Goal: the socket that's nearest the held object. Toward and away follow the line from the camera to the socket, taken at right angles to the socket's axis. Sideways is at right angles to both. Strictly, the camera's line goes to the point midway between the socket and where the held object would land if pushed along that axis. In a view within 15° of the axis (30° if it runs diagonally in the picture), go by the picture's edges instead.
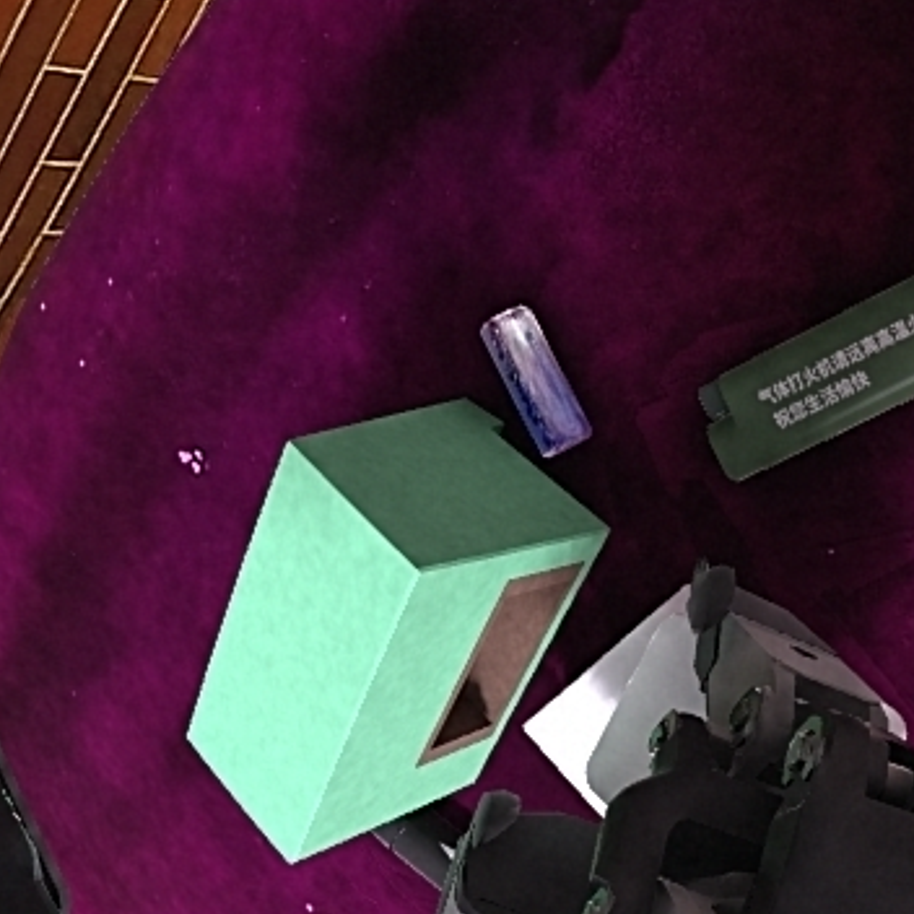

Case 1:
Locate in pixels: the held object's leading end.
(651, 685)
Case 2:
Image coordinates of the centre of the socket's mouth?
(498, 666)
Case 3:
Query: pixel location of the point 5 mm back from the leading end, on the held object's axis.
(670, 700)
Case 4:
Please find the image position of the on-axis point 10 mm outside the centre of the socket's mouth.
(529, 695)
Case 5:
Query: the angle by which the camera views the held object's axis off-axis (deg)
70
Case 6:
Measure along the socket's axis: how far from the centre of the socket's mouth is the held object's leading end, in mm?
33.6 mm
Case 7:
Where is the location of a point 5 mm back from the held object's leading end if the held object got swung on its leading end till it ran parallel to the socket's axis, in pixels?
(670, 701)
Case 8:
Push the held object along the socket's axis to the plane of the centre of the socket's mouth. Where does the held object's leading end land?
(533, 583)
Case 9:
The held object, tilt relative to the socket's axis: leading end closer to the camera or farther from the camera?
Farther
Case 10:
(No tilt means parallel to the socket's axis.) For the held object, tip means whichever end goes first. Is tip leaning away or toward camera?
away
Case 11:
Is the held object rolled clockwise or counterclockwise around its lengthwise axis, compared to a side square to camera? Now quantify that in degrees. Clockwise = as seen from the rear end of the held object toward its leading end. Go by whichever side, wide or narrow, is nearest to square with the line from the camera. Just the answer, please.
29° counterclockwise
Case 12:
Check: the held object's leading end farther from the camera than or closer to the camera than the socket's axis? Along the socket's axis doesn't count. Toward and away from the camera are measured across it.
Closer
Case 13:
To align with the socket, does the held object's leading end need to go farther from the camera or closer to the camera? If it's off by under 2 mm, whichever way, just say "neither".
Farther
